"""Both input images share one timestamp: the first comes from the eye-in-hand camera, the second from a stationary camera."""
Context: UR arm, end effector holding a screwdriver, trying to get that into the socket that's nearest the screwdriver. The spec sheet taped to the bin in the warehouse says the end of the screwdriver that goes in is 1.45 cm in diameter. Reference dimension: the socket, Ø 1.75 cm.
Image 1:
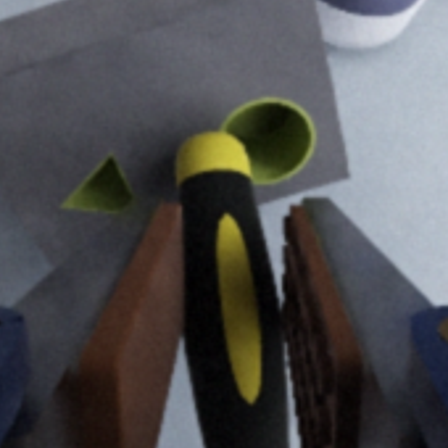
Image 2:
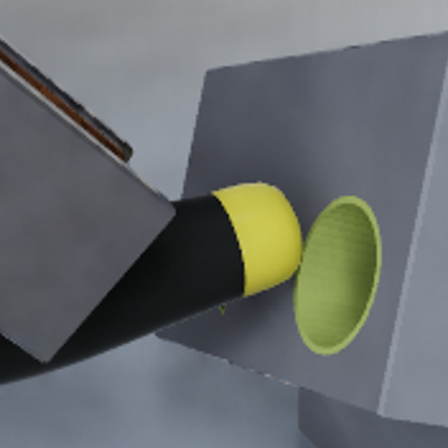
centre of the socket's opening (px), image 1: [266, 143]
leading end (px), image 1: [209, 142]
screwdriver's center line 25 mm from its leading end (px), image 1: [225, 268]
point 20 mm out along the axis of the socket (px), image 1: [285, 207]
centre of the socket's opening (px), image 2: [335, 275]
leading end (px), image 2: [291, 225]
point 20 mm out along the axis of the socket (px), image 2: [184, 244]
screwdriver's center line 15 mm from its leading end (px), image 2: [180, 259]
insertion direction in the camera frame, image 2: [0.89, 0.16, 0.44]
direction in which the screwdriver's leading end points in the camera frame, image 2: [0.92, -0.29, 0.27]
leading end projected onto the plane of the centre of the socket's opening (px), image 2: [303, 228]
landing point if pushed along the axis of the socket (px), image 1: [208, 137]
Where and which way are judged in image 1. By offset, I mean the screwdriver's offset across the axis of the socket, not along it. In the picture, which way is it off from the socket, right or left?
left
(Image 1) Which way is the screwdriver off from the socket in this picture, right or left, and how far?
Left, 10 mm
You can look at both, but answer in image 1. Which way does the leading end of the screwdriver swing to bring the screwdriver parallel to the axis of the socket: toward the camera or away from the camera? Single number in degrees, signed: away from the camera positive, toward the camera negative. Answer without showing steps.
28
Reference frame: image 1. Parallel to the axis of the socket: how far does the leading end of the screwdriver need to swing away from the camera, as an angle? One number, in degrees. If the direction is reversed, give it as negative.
28
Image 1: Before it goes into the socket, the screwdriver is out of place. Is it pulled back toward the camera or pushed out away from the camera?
Pulled back
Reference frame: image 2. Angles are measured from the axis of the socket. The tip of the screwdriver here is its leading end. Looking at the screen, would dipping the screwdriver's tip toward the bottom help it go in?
Yes
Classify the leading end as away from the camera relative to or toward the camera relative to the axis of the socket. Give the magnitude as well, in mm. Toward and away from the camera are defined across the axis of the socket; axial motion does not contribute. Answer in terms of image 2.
10 mm away
